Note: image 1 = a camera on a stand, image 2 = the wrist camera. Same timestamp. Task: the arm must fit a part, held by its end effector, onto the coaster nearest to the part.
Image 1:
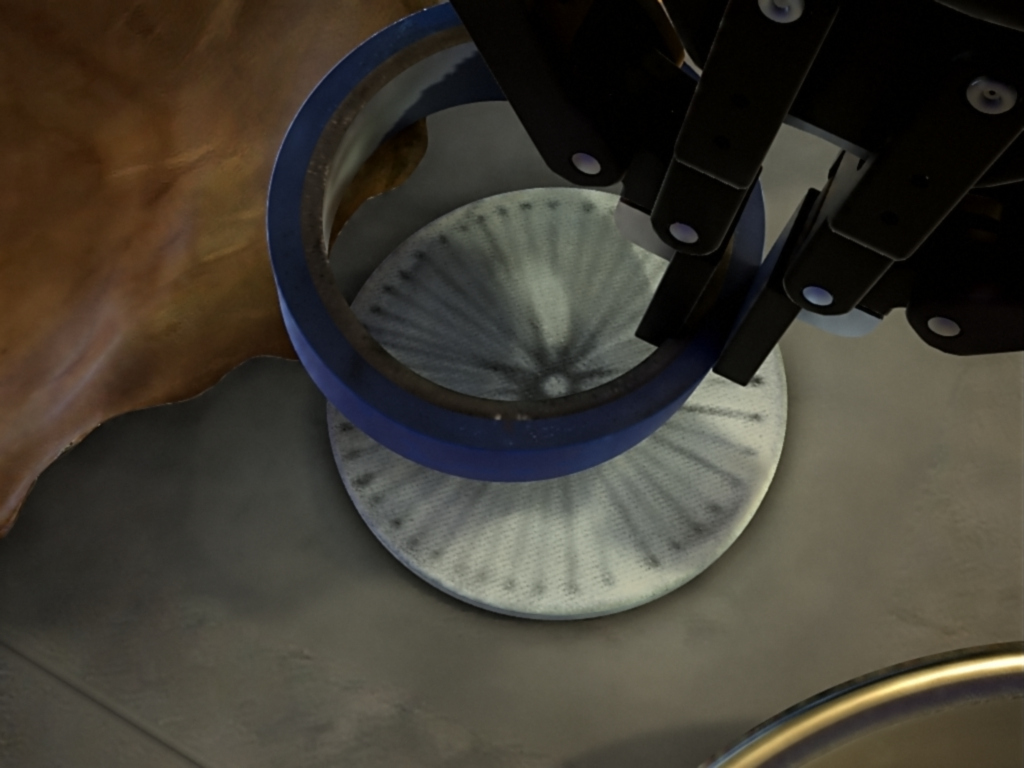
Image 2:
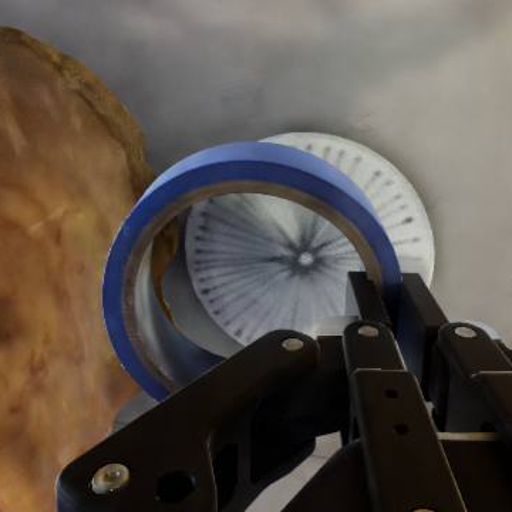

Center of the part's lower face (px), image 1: (508,260)
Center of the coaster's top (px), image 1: (555,384)
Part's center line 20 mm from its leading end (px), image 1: (516,217)
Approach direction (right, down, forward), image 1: [0.03, 0.38, 0.93]
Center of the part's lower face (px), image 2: (255,272)
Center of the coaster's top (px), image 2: (305,258)
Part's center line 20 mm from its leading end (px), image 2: (252,301)
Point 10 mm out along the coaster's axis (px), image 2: (303,269)
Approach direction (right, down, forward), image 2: [0.12, -0.28, 0.95]
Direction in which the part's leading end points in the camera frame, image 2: [0.00, -0.30, 0.95]
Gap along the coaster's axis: 33 mm
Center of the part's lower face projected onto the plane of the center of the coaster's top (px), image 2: (270,236)
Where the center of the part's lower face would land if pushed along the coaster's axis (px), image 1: (513,328)
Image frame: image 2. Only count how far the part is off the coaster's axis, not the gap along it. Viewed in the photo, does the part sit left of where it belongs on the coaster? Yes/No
Yes
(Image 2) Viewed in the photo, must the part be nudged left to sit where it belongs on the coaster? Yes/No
No
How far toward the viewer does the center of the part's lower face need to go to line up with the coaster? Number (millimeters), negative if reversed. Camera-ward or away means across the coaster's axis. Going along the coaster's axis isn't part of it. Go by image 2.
-5
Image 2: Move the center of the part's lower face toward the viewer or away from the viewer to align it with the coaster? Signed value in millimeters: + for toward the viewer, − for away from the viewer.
-5
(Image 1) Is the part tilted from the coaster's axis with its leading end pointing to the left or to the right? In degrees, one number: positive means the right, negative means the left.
-6
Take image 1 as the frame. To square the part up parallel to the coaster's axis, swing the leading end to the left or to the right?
Right
